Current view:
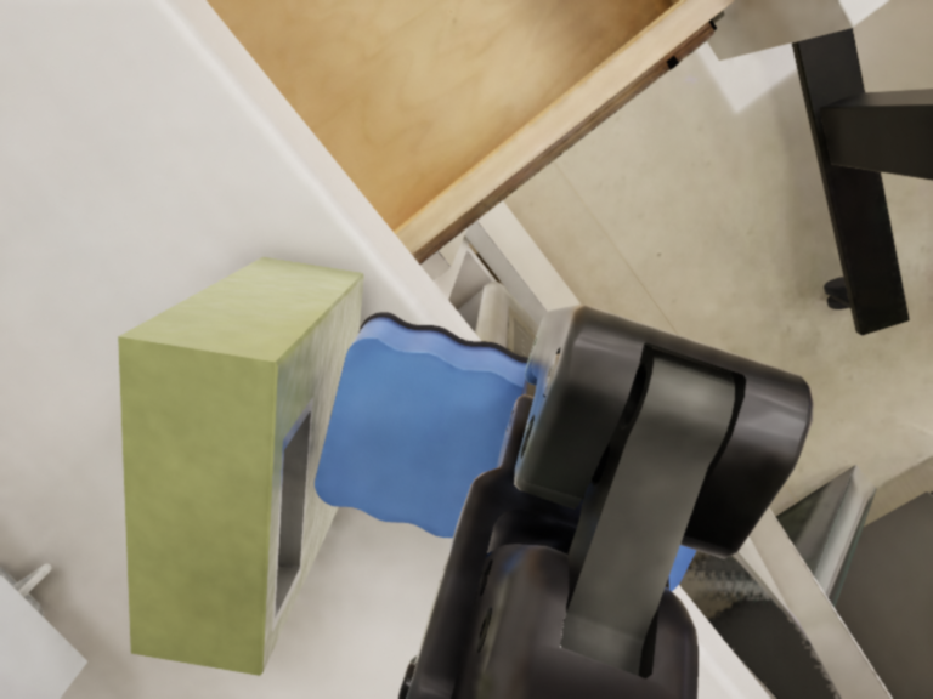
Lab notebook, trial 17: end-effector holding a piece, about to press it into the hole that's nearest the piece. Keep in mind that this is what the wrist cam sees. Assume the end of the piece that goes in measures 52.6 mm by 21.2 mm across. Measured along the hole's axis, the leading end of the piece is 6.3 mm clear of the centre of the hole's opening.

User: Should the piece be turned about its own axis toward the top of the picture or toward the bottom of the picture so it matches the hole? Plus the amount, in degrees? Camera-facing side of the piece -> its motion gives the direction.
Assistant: 0°
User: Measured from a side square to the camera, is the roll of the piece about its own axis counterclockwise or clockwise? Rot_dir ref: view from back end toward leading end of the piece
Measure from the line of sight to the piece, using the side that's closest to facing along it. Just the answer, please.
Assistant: Counterclockwise
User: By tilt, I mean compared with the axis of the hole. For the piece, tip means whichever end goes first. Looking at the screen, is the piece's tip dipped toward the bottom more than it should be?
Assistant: No
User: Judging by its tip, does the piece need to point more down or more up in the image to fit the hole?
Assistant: down
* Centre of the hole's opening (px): (292, 514)
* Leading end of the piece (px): (337, 402)
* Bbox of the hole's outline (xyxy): [274, 410, 311, 620]
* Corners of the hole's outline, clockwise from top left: (311, 410), (299, 568), (274, 620), (284, 448)
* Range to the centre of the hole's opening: 18.9 cm
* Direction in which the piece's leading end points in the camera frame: [-0.96, -0.28, -0.05]
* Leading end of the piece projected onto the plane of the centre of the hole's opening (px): (314, 399)
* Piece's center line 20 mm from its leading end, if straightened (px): (408, 414)
